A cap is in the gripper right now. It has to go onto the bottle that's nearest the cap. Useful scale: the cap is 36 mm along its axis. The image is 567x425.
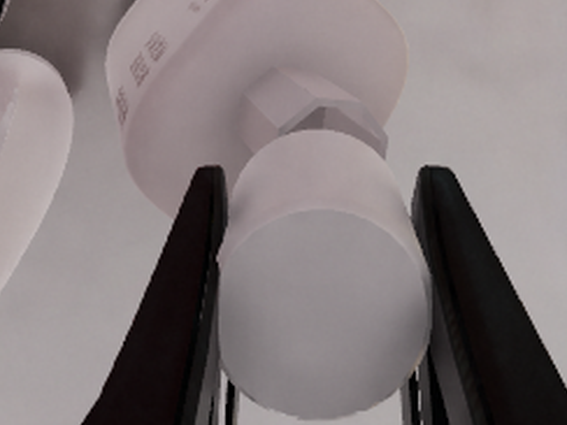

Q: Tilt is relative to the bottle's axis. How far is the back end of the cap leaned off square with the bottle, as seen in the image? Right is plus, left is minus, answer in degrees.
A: -15°
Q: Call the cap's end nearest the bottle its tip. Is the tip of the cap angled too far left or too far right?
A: Too far right
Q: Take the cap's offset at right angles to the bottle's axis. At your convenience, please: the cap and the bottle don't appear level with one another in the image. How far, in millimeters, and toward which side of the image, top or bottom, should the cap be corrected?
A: Toward the top, 4.7 mm
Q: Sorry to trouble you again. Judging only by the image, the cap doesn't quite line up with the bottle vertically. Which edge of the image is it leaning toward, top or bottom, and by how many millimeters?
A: Bottom, 4.7 mm
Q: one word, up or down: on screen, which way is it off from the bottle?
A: down
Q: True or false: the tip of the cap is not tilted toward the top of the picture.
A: True
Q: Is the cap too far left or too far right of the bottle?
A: left
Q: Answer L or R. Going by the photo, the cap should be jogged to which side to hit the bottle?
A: R
